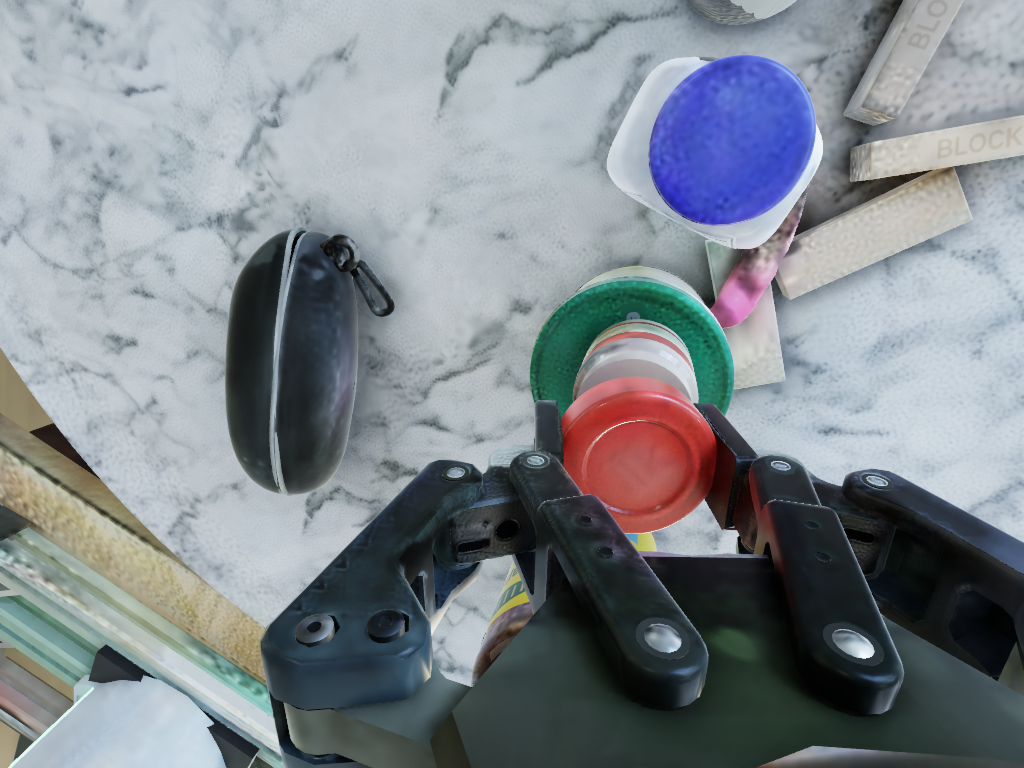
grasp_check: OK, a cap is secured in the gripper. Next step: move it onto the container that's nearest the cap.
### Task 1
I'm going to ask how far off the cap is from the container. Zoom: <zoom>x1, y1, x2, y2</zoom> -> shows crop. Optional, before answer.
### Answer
<zoom>490, 300, 740, 550</zoom>
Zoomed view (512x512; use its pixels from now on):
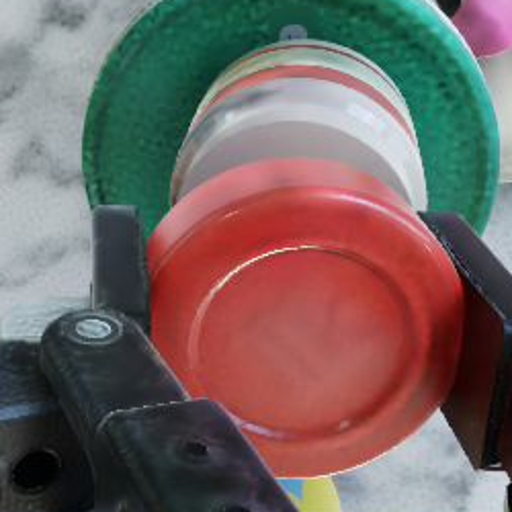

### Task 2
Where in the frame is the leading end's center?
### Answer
(284, 298)

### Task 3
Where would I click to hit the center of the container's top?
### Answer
(291, 235)

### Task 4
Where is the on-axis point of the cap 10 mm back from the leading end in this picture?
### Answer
(296, 332)

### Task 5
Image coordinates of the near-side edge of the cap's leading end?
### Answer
(299, 155)

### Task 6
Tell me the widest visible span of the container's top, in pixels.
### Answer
246 px

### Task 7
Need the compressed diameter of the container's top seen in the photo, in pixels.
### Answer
221 px

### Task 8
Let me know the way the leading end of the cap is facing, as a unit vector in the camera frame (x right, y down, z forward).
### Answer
[0.03, -0.35, 0.93]

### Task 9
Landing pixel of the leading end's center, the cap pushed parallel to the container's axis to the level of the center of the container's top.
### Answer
(290, 233)

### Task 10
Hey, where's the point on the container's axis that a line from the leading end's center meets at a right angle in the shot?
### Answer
(285, 300)

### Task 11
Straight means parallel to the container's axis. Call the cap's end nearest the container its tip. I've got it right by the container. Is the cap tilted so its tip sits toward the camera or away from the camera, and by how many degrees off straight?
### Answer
Tip toward the camera, 1.8°

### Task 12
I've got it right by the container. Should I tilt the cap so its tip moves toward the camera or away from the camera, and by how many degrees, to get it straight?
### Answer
Tip away from the camera, 1.8°

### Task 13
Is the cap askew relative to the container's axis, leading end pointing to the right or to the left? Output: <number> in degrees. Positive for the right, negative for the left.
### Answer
-12.2

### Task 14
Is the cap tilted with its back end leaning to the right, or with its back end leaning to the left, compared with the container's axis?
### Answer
Right
